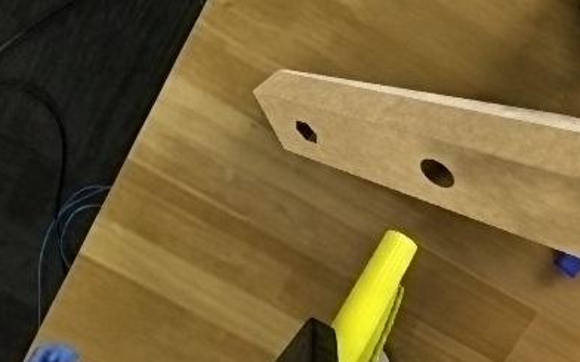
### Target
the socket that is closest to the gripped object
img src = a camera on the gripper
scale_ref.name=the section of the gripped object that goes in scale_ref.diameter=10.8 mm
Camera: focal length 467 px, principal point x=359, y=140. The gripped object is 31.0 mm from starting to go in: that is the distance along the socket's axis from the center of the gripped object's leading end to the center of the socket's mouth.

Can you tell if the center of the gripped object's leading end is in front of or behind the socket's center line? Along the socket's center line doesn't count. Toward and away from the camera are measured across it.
in front
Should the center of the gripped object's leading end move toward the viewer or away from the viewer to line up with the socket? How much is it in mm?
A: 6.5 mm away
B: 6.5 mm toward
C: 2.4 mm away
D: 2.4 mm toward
A
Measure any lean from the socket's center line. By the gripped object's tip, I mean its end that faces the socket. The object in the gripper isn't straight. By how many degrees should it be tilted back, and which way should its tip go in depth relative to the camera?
5.5°, tip away from the camera
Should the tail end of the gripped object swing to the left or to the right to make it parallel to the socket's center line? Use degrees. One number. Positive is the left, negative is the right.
7.7
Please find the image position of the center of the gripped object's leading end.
x=402, y=239
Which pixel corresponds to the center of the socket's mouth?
x=437, y=173
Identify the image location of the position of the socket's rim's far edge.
x=431, y=181
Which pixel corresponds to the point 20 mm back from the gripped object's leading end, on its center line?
x=370, y=296
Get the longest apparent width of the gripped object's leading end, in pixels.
35
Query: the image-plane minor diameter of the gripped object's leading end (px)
10
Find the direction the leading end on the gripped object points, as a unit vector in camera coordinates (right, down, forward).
[0.51, -0.76, 0.41]
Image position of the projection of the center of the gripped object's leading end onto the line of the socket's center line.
x=387, y=237
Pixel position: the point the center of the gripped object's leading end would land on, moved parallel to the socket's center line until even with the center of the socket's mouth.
x=452, y=172
